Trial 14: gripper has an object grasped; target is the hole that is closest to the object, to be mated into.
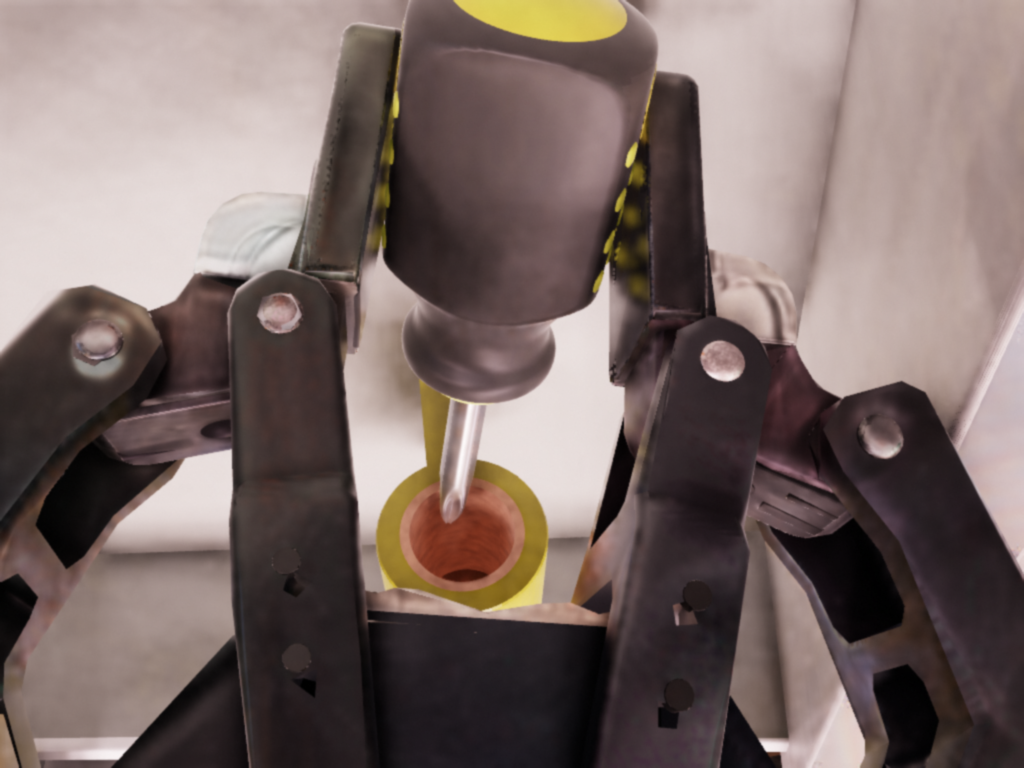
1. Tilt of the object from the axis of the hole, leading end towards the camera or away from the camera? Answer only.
towards
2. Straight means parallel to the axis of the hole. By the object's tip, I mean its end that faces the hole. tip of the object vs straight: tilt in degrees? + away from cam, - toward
-12°
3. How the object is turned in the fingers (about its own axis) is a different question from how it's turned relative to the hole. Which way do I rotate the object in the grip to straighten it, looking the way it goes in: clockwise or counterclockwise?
clockwise
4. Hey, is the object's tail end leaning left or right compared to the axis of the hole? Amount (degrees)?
right, 9 degrees
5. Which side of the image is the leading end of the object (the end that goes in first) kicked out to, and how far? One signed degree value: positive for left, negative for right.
9°
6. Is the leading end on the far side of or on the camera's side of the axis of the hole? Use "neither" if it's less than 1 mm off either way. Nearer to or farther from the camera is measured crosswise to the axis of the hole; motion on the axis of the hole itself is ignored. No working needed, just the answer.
far side
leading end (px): (448, 520)
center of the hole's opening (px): (462, 532)
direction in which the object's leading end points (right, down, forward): [-0.15, 0.72, 0.67]
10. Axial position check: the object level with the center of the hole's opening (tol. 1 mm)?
yes
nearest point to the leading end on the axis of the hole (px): (462, 531)
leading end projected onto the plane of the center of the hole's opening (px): (448, 522)
